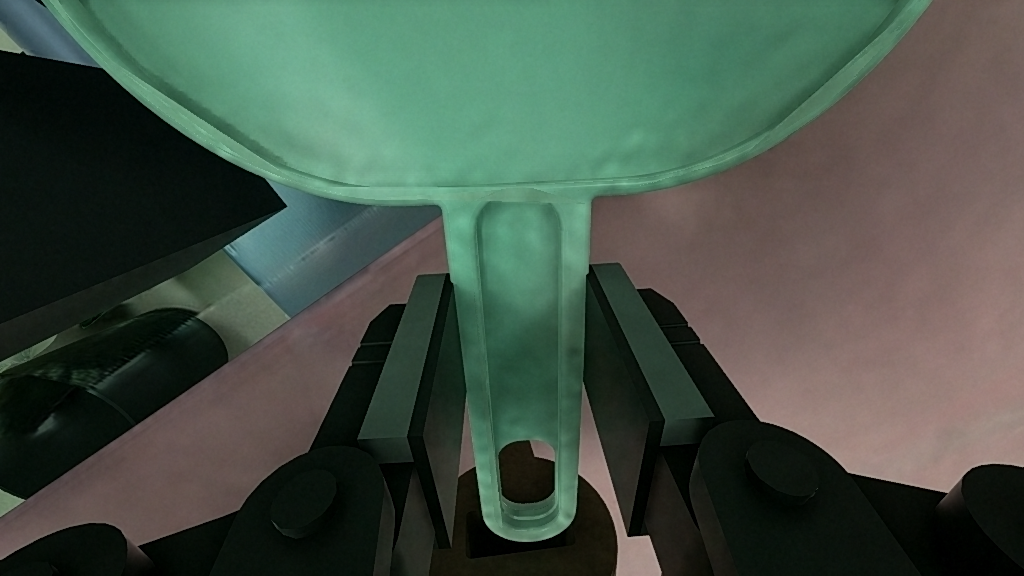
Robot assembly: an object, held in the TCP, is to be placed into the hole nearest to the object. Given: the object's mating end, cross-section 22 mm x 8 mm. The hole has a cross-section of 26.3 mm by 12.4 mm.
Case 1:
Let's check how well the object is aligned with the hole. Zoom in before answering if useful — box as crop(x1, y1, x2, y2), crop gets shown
crop(300, 116, 760, 576)
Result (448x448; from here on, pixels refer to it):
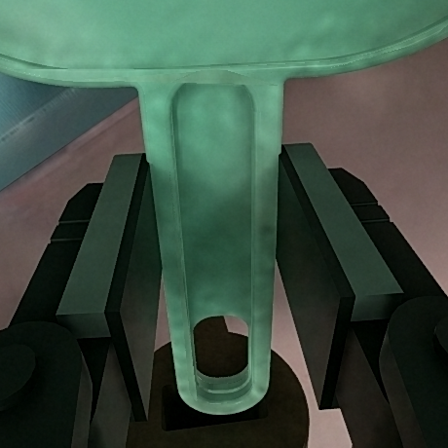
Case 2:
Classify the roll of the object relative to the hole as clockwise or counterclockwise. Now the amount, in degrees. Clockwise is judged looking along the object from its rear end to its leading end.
Clockwise, 4°
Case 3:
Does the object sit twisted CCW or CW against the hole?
It sits twisted 4° CW.
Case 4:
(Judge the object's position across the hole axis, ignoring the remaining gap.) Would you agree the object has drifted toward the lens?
Yes
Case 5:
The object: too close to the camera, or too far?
Too close
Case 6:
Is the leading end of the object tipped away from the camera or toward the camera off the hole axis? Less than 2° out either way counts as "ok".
ok
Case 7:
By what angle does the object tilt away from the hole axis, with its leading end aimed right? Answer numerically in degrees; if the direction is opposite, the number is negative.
0
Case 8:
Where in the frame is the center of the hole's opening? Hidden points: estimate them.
(213, 400)
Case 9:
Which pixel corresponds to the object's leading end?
(223, 401)
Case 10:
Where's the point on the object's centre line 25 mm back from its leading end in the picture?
(220, 324)
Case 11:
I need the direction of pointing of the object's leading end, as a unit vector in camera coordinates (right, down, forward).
[0.05, 0.92, 0.39]
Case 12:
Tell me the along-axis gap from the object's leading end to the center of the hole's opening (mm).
2.5 mm
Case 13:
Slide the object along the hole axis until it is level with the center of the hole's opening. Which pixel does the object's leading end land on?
(223, 408)
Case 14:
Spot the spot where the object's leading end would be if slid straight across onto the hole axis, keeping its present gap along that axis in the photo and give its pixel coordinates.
(212, 393)
